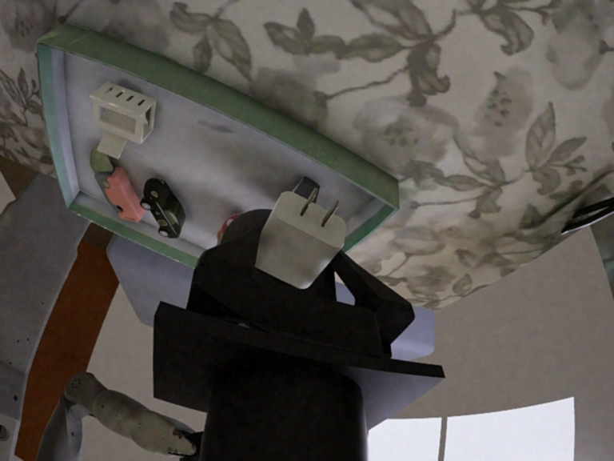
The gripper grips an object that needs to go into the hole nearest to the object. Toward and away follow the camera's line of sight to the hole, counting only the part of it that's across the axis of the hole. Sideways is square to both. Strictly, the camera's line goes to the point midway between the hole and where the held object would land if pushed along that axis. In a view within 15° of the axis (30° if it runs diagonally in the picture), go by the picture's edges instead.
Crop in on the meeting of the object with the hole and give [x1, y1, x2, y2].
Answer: [180, 140, 380, 340]
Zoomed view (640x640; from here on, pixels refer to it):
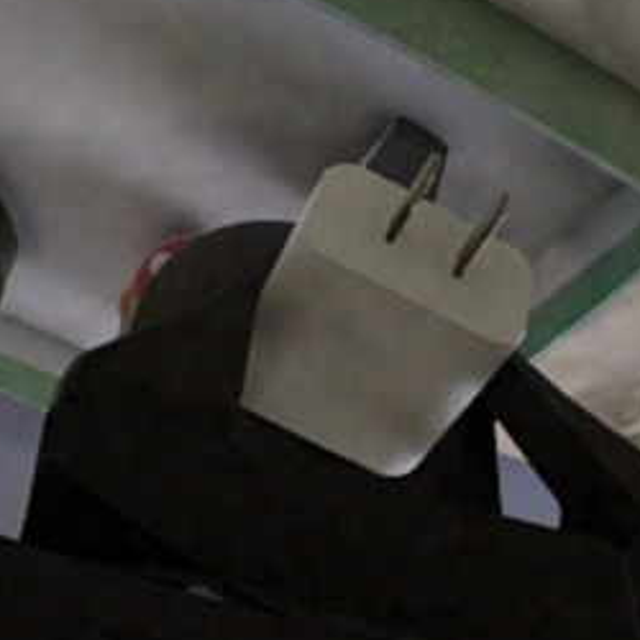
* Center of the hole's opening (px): (310, 384)
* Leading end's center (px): (328, 393)
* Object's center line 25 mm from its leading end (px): (382, 313)
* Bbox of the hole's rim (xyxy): [205, 291, 407, 479]
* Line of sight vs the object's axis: 42.8 deg
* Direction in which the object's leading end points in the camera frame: [-0.43, 0.64, 0.64]
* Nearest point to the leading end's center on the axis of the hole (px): (322, 373)
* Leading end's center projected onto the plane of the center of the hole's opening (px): (316, 404)

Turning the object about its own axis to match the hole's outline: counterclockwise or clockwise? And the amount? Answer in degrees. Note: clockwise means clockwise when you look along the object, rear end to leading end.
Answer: 0.4 deg clockwise

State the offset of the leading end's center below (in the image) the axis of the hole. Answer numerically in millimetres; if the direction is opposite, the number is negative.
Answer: 3.7

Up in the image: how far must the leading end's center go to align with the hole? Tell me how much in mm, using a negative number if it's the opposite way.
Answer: 3.7

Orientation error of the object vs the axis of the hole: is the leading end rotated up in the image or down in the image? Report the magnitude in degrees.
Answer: 11.0 deg down

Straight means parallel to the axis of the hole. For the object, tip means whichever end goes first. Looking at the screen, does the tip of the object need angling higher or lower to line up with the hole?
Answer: Higher

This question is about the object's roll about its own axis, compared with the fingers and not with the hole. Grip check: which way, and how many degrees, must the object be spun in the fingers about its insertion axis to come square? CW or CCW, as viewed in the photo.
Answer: CCW 9.5°

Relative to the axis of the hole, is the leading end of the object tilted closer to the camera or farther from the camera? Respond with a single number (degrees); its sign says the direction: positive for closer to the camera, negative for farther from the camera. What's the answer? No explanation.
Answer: 8.1

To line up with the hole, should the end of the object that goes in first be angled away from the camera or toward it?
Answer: away
